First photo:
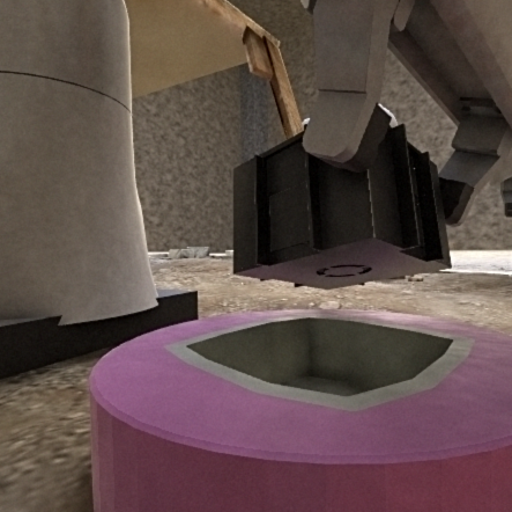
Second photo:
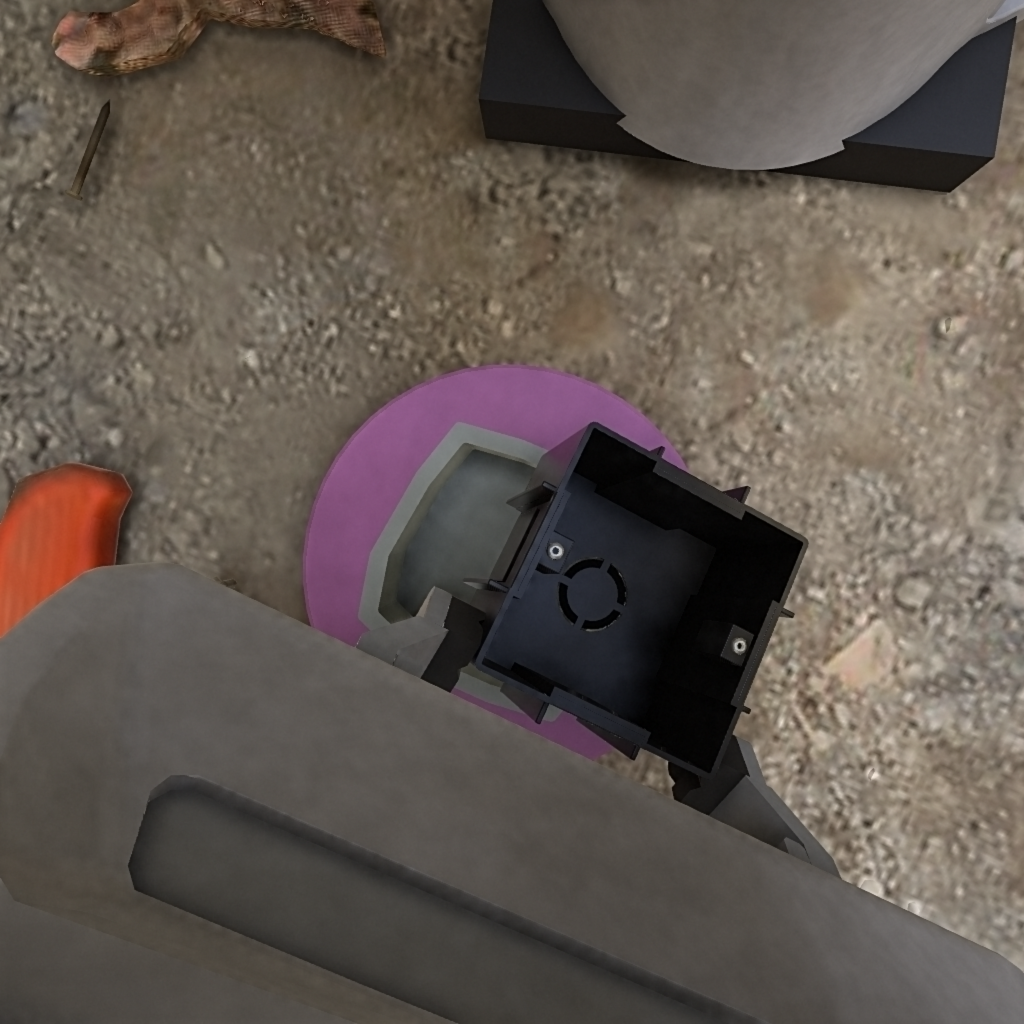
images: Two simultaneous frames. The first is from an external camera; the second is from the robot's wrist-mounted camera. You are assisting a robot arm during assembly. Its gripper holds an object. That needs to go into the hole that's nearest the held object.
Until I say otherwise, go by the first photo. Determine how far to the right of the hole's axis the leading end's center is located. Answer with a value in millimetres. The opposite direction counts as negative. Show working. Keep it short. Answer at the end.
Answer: Leading end at (343, 271), hole at (321, 342)
Gap along the axis ≈ 22.4 mm
Pushed straight in, it lands at (344, 326)
Its miss has a component of 23.2 px right
Scale that way ≈ 2.71 px/mm
Offset = 23.2 / 2.71 = 8.6 mm
Answer: 8.6
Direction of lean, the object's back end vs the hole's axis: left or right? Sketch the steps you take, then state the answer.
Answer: Leading end at (343, 271)
30 mm back along its center line: (338, 201)
If it were straight, that would be at (342, 196)
The difference has a component of 4.1 px left
At about 2.45 px/mm, that's 4.1 / 2.45 = 1.7 mm
Its back end leans asin(1.7 / 30) = 3° that way, so its leading end points right
Answer: Left
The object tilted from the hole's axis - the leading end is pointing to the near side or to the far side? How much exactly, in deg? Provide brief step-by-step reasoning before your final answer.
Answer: If it were straight, the object would be seen about 86° from end-on
It's seen about 102° from end-on
Its back end leans 102 - 86 = 16° to the far side, so its leading end points to the near side
Answer: 16 deg to the near side
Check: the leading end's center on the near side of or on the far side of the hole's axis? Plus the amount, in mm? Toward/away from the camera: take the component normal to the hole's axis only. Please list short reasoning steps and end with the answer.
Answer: Leading end at (343, 271), hole at (321, 342)
Gap along the axis ≈ 22.4 mm
Pushed straight in, it lands at (344, 326)
Its miss has a component of 16.7 px to the far side
Scale that way ≈ 0.63 px/mm
Offset = 16.7 / 0.63 = 26.5 mm
Answer: 26.5 mm to the far side
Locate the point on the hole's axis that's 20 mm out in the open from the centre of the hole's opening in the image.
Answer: (320, 283)
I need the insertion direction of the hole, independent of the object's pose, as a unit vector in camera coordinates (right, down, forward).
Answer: [0.02, 1.00, 0.03]
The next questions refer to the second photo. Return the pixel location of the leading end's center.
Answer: (591, 594)
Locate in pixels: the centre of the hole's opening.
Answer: (505, 571)
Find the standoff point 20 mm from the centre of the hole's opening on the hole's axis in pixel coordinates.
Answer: (500, 577)
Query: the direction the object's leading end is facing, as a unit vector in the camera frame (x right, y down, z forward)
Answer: [-0.20, 0.09, 0.98]
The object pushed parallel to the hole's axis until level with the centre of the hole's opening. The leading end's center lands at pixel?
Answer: (587, 585)
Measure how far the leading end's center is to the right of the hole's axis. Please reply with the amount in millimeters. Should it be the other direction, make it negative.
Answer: 27.5
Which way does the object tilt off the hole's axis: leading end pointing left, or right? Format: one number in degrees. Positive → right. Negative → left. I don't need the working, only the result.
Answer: -15
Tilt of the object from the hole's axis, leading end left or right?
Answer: Left
